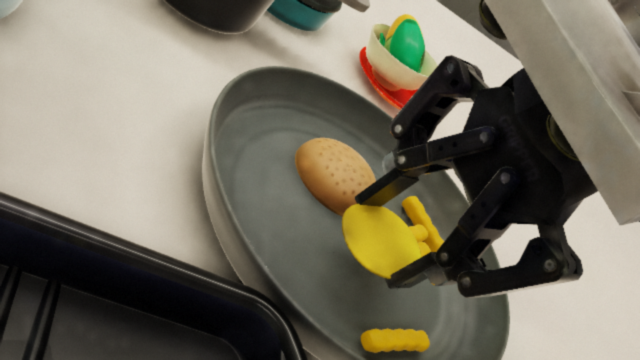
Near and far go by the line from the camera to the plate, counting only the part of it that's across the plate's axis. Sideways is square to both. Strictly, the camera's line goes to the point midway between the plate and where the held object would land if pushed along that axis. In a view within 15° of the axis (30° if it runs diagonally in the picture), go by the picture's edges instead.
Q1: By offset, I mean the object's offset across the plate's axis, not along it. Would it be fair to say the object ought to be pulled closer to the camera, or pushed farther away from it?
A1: pushed
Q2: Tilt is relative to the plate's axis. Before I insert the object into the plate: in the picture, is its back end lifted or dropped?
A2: Dropped
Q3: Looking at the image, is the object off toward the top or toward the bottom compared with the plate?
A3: It's off toward the bottom of the image.
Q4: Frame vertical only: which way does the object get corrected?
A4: Toward the top
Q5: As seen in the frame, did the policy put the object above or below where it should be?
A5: Below
